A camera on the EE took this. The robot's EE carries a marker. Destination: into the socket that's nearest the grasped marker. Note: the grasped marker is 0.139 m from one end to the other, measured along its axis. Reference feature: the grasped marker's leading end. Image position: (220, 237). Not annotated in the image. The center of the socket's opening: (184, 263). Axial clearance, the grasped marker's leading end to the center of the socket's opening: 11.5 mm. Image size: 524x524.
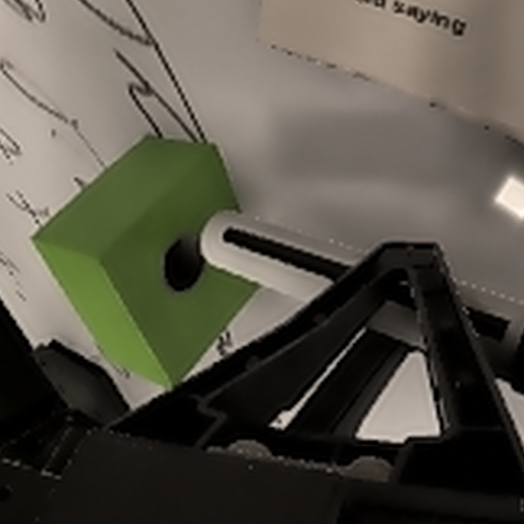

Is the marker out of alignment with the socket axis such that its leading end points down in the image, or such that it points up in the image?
Up
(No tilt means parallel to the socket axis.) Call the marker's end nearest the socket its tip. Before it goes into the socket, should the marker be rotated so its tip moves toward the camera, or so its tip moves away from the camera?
It should be rotated so its tip moves toward the camera.
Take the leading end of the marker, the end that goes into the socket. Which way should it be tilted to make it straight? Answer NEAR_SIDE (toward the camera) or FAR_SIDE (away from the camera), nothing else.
NEAR_SIDE
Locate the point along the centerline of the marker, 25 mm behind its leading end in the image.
(280, 258)
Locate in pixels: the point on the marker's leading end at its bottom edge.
(211, 264)
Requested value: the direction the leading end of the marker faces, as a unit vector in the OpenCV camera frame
[-0.74, -0.29, 0.60]
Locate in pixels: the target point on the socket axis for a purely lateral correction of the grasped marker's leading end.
(211, 271)
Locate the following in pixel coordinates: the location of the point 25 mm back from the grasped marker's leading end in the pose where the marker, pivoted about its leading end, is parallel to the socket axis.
(289, 253)
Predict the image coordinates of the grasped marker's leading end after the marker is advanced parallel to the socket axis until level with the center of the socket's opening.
(192, 230)
